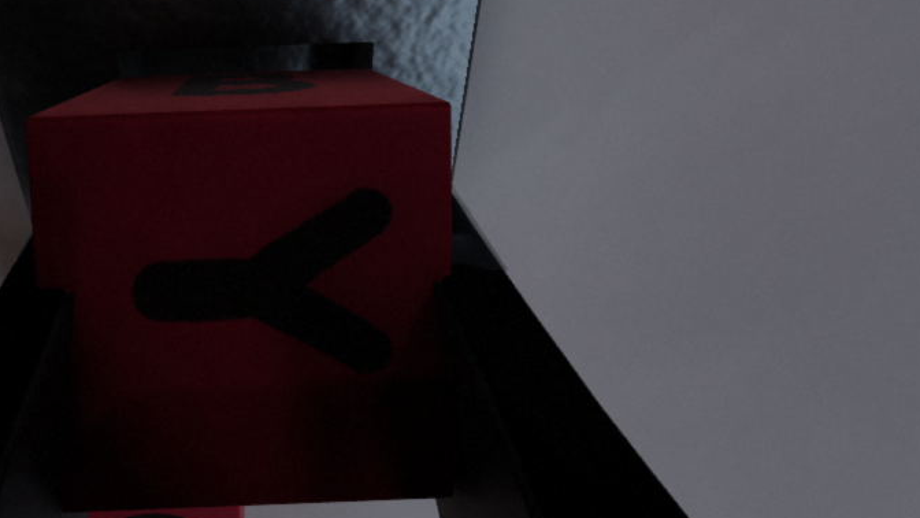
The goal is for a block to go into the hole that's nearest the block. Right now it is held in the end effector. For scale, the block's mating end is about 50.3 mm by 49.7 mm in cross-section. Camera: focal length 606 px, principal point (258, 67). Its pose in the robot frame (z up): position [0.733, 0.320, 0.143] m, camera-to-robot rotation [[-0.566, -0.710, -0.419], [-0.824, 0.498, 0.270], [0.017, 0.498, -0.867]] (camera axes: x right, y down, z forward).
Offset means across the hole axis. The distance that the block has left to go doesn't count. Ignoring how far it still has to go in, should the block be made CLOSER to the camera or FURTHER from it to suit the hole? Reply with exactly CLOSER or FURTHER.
CLOSER
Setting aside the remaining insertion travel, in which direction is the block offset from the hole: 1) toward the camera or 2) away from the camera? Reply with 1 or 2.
2
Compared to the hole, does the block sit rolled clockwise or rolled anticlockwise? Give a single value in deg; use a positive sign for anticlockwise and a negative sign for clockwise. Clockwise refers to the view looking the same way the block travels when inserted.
0
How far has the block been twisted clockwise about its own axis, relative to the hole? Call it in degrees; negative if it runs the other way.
0
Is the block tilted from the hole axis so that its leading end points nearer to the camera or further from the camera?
further
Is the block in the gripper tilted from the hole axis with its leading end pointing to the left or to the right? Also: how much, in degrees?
0°
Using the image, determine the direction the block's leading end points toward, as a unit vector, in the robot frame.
[-0.36, 0.24, -0.90]
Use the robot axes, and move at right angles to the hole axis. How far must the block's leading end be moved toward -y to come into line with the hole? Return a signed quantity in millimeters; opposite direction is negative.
+1.6
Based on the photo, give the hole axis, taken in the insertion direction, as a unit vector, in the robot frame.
[0.00, 0.00, -1.00]
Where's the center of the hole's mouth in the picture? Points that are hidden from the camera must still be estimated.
(250, 149)
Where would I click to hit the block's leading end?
(249, 193)
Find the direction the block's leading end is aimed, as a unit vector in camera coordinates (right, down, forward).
[-0.01, -0.08, 1.00]
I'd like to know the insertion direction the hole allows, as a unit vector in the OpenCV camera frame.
[-0.02, -0.50, 0.87]
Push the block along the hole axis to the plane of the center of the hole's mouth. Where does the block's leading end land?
(249, 158)
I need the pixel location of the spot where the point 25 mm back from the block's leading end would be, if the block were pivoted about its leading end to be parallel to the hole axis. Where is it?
(250, 294)
